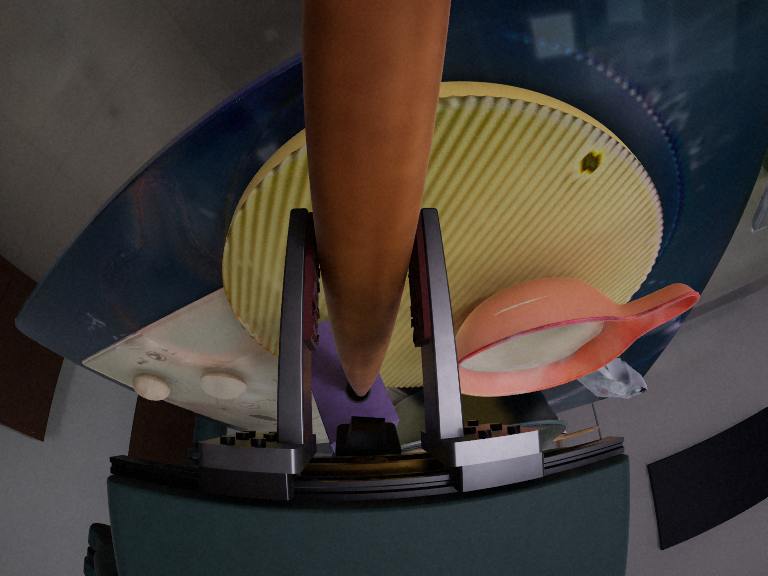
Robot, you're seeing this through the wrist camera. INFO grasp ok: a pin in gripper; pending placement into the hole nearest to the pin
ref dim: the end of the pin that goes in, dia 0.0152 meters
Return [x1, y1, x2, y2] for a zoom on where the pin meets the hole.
[310, 340, 410, 440]
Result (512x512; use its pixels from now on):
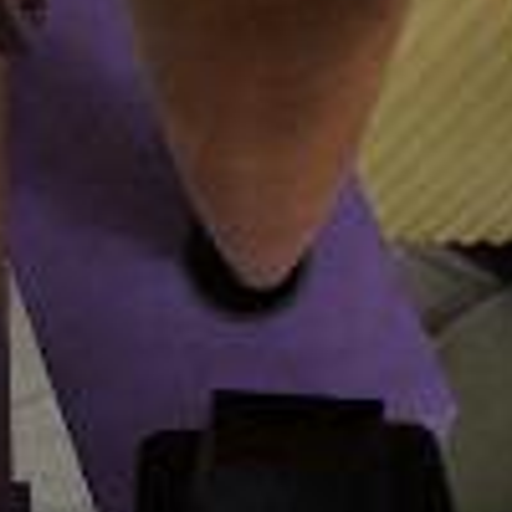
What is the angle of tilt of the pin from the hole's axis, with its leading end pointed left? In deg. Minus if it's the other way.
0
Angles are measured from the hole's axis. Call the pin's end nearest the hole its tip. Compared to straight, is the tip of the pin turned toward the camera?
No
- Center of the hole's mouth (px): (245, 260)
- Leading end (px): (261, 264)
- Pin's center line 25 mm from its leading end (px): (262, 220)
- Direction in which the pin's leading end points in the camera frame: [-0.07, 0.51, 0.85]
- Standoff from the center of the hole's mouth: 1 mm
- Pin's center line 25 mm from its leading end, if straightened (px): (260, 207)
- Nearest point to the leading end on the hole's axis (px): (245, 258)
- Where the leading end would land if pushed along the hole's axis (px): (261, 266)
